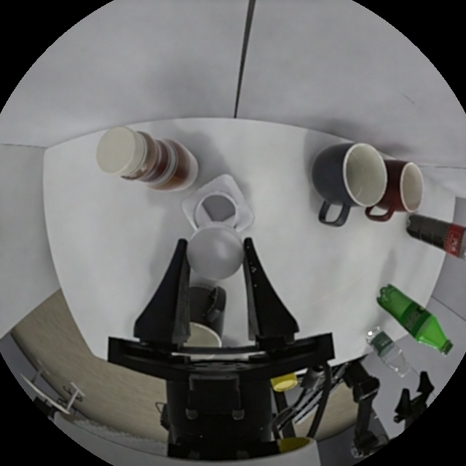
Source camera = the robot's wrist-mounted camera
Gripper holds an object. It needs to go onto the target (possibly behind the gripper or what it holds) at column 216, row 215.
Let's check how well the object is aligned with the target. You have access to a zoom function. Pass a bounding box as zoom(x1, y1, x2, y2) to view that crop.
zoom(120, 150, 280, 310)
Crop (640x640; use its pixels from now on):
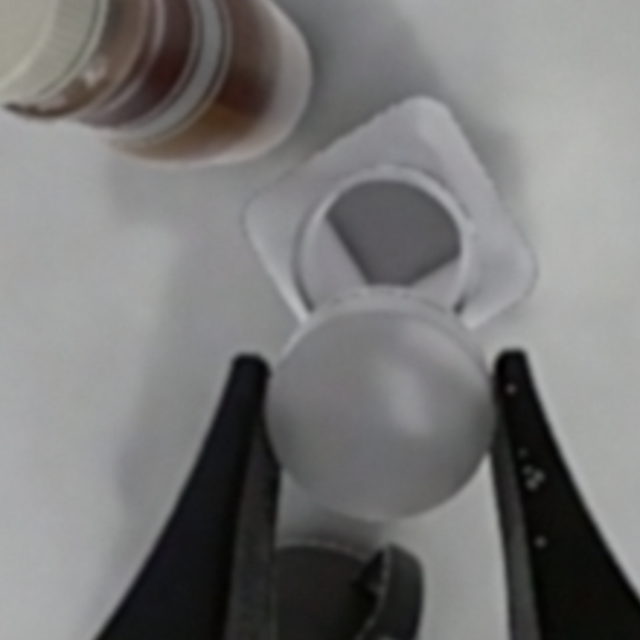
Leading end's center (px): (384, 389)
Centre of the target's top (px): (383, 262)
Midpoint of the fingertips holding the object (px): (381, 376)
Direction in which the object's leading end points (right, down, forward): [-0.04, -0.27, 0.96]
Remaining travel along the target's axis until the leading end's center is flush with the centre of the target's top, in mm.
Can't tell exactly when looking along the axis: roughly 0 to 7 mm. A look from the side would help.
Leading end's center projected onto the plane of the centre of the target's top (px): (385, 382)
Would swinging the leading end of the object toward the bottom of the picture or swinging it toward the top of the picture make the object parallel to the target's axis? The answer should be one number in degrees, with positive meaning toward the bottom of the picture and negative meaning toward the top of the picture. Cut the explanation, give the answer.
1
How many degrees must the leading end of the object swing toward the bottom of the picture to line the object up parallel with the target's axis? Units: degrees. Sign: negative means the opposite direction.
1
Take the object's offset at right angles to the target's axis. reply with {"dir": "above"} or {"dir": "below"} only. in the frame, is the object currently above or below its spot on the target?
{"dir": "below"}
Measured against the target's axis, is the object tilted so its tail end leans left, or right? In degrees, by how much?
0°
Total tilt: 1°
